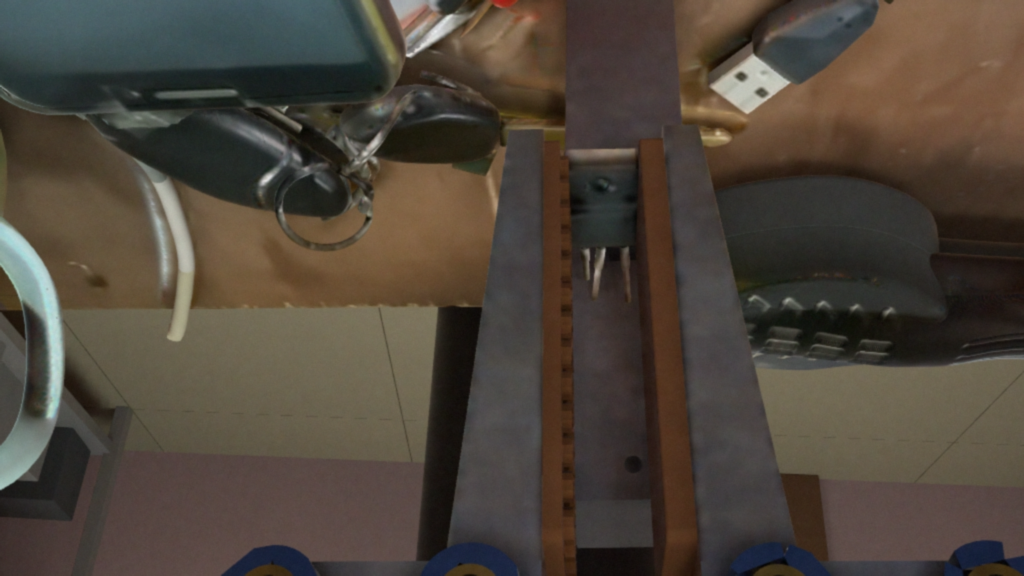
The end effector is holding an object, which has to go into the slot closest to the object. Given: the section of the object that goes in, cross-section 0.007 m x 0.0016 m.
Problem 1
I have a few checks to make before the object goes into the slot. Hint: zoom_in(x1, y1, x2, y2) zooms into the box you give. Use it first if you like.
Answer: zoom_in(430, 140, 720, 430)
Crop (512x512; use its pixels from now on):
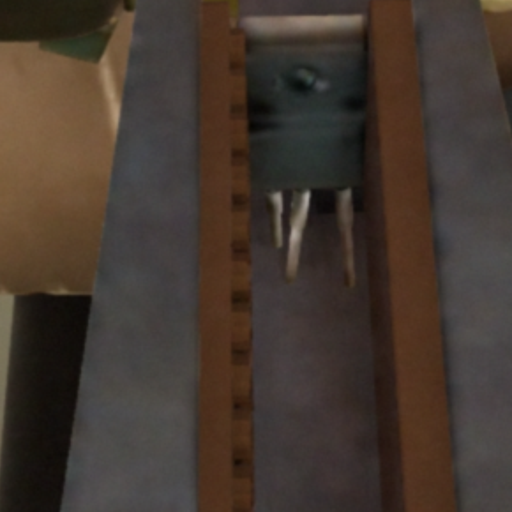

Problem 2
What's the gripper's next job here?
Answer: Tilt the object's rear end 4° to the near side, pivoting on its leading end. Shift the object 4 mm right and 9 mm to the far side. Then guide it straight in.

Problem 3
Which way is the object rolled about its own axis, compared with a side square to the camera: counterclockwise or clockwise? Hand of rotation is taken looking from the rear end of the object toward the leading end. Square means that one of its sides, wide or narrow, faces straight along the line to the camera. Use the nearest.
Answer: clockwise

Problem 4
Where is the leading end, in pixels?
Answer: (320, 284)

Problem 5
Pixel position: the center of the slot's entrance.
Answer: (348, 200)

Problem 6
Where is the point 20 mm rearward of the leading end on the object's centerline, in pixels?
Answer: (302, 137)

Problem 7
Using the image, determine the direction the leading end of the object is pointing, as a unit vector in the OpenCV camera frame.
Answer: [0.15, 0.58, 0.80]

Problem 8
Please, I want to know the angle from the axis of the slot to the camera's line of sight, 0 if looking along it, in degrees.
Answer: 33

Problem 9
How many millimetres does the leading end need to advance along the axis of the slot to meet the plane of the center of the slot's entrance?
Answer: 2 mm

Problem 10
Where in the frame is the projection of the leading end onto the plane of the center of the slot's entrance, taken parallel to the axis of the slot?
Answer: (322, 294)

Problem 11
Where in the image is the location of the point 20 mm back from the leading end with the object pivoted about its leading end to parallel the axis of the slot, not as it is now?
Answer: (297, 153)
